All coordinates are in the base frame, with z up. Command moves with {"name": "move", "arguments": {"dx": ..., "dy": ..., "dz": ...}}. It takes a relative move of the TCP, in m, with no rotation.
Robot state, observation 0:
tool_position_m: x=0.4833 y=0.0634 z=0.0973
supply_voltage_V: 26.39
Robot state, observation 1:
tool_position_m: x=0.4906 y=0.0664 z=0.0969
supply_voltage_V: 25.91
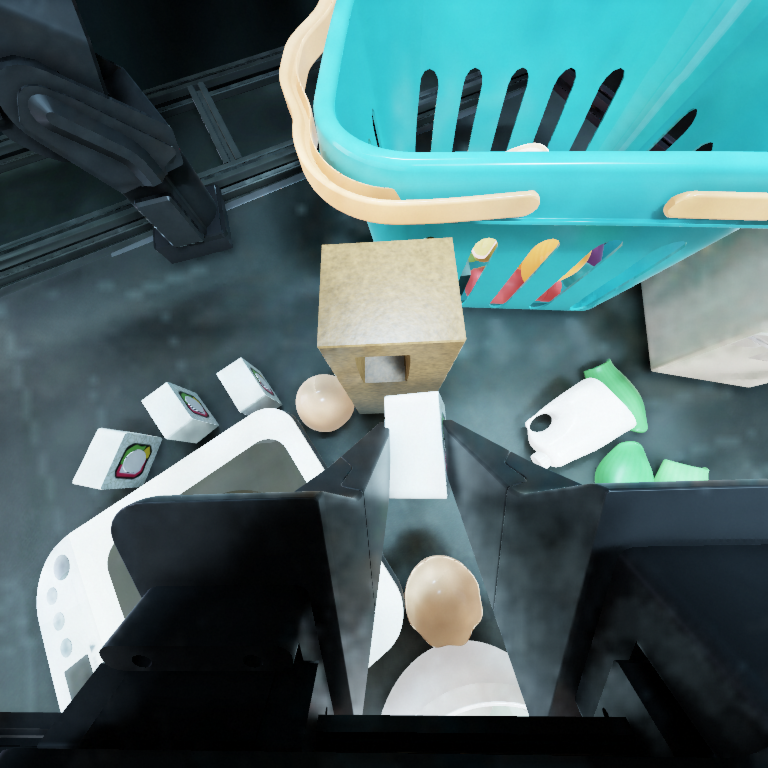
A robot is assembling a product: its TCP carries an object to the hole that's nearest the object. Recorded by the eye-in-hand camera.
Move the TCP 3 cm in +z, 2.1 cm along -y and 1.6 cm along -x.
{"name": "move", "arguments": {"dx": -0.0160, "dy": -0.0210, "dz": 0.0300}}
